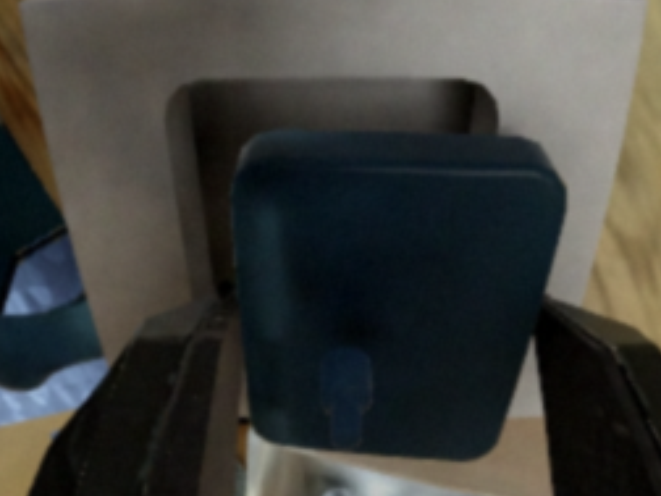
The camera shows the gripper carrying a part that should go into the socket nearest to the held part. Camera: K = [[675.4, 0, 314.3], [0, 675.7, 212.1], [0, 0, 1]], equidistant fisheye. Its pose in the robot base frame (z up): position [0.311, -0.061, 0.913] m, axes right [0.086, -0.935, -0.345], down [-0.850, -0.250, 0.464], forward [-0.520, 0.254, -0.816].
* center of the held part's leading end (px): x=387, y=299
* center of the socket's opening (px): x=332, y=255
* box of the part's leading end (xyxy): [236, 127, 555, 418]
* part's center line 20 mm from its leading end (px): x=395, y=385
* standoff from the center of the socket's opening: 7.9 mm
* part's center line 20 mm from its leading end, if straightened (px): x=395, y=390
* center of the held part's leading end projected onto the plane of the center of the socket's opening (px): x=384, y=269
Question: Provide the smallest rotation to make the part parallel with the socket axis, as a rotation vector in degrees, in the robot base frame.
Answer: [0, -3, -1]
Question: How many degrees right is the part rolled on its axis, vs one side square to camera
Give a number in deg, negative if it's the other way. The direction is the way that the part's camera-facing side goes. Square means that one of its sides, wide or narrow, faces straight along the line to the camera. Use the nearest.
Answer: +8
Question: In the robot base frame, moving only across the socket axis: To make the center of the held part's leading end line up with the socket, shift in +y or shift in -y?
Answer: +y
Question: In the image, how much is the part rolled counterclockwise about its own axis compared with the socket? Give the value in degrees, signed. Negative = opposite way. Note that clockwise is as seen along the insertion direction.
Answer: -1
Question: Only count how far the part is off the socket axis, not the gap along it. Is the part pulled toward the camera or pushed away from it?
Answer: pushed
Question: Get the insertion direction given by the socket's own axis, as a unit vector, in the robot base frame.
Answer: [0.04, 0.32, -0.95]
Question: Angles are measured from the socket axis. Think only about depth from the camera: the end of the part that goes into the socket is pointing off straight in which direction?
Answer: Away from the camera
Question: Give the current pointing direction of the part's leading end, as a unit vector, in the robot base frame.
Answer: [-0.01, 0.32, -0.95]
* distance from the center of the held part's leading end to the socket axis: 9.5 mm
